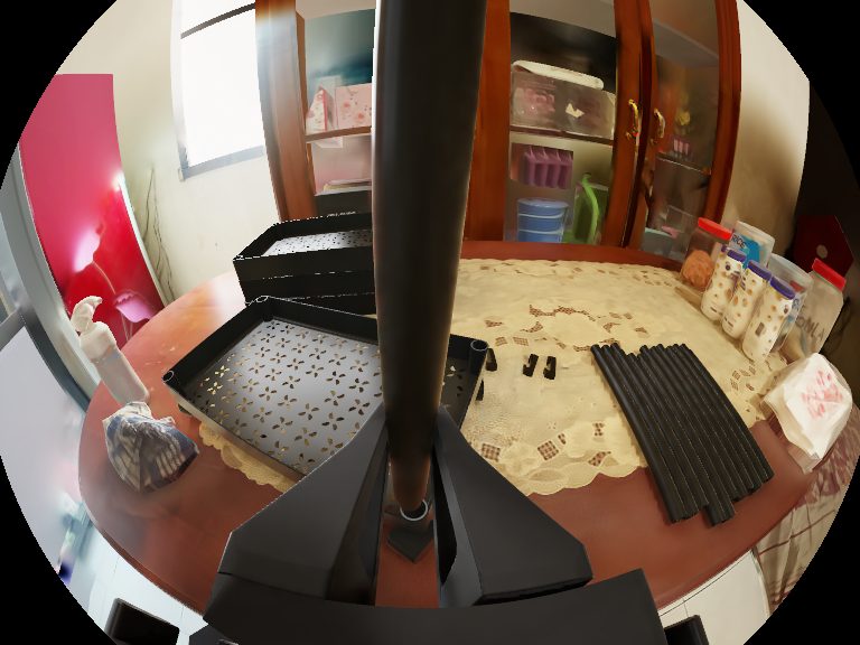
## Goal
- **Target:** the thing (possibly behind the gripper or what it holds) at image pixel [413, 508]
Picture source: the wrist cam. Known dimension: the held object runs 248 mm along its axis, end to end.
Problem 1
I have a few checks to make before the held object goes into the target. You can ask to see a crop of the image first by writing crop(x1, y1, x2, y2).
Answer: crop(340, 440, 460, 560)
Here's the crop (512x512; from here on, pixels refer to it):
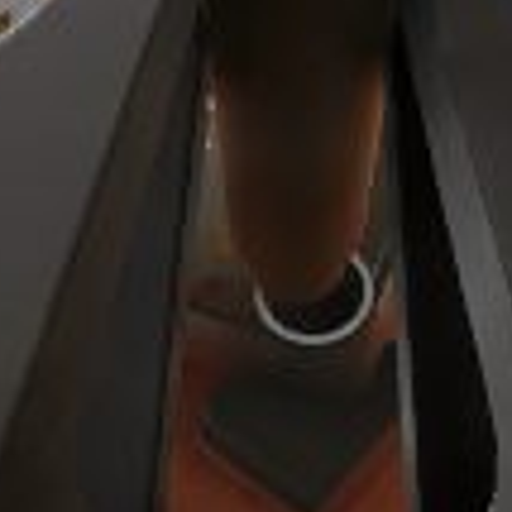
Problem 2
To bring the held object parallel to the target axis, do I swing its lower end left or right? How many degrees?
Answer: 3° right
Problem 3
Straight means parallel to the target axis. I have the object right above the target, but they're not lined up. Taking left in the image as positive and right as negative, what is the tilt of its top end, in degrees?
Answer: -3°
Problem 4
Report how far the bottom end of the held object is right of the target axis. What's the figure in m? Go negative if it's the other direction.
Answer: -0.0018
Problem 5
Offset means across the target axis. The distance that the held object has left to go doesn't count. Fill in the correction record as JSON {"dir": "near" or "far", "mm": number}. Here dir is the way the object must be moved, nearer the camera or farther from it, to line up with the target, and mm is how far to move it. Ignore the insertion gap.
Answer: {"dir": "far", "mm": 1.3}
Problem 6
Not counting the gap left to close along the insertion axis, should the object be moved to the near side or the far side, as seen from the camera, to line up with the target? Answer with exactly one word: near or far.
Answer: far
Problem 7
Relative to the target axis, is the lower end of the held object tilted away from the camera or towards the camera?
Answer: away
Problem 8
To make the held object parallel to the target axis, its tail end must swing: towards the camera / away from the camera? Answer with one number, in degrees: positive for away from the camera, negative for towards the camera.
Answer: 6
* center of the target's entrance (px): (313, 290)
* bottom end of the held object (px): (294, 258)
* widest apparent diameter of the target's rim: 97 px
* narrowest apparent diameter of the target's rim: 85 px
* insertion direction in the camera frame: [0.01, 0.82, 0.57]
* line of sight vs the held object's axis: 17°
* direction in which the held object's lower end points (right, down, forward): [-0.06, 0.76, 0.64]
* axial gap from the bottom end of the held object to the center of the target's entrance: 0.0167 m
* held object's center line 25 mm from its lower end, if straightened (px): (280, 180)
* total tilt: 7°
